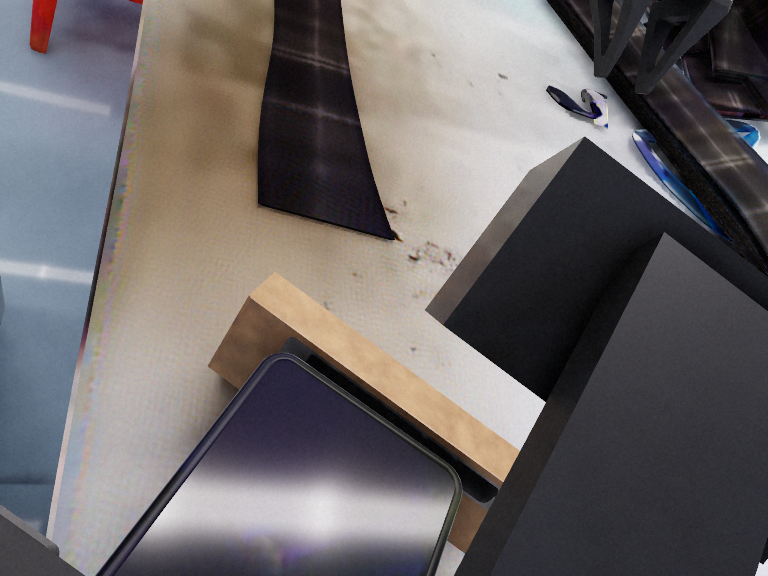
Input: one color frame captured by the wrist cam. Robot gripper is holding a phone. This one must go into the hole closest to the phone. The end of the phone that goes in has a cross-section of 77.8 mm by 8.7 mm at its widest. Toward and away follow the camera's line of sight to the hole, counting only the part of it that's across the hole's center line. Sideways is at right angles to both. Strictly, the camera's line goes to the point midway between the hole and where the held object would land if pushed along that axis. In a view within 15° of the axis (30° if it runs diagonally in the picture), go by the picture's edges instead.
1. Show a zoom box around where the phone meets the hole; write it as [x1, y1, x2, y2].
[190, 146, 620, 576]
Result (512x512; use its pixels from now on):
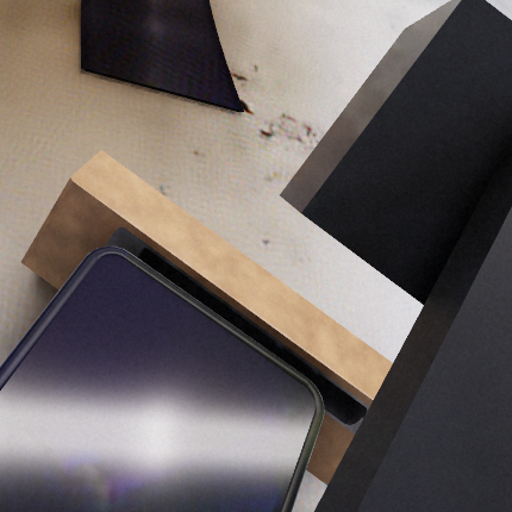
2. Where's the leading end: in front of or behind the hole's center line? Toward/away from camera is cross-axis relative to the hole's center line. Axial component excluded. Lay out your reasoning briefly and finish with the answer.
Leading end at (214, 319), hole at (248, 337)
Gap along the axis ≈ 2.9 mm
Pushed straight in, it lands at (217, 313)
Its miss has a component of 7.4 px toward the viewer
Scale that way ≈ 2.71 px/mm
Offset = 7.4 / 2.71 = 2.7 mm
So: In front
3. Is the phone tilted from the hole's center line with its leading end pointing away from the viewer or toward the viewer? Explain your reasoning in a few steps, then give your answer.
If it were straight, the phone would be seen about 41° from end-on
It's seen about 54° from end-on
Its rear end leans 54 - 41 = 13° away from the viewer, so its leading end points toward the viewer
So: Toward
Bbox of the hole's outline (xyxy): [129, 245, 370, 427]
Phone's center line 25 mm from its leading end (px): (175, 391)
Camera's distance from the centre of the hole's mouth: 21.2 cm
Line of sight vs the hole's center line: 41°
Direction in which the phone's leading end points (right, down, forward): [0.37, -0.58, 0.73]
